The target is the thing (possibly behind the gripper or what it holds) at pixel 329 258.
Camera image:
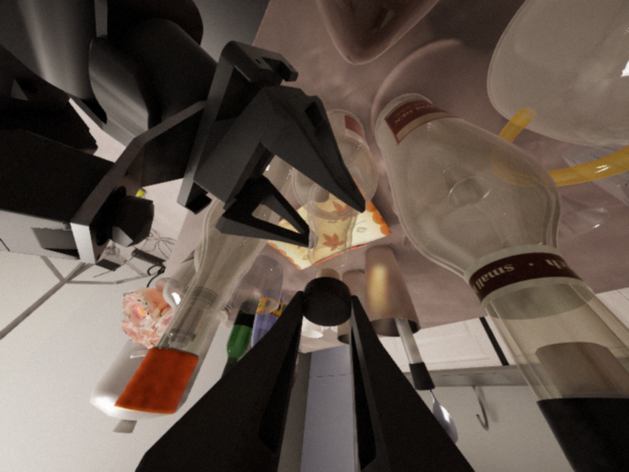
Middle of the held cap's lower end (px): (328, 276)
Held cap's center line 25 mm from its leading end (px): (326, 308)
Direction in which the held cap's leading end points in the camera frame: [0.11, -0.52, 0.85]
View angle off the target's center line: 52.4°
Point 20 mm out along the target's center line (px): (327, 285)
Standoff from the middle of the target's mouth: 9.2 mm
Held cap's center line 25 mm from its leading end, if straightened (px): (326, 313)
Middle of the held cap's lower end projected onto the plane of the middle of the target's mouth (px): (328, 264)
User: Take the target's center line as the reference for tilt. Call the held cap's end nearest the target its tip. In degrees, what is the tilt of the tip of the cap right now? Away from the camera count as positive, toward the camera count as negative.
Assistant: +14.0°
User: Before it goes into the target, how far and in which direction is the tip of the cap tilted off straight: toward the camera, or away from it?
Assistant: 14.0° away from the camera
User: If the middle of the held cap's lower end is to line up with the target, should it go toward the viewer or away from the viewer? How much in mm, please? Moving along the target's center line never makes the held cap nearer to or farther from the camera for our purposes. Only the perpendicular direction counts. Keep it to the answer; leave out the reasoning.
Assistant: Toward, 6.9 mm
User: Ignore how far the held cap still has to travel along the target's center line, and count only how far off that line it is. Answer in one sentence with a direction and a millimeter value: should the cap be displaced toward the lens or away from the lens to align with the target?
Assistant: It should be displaced 6.9 mm toward the lens.
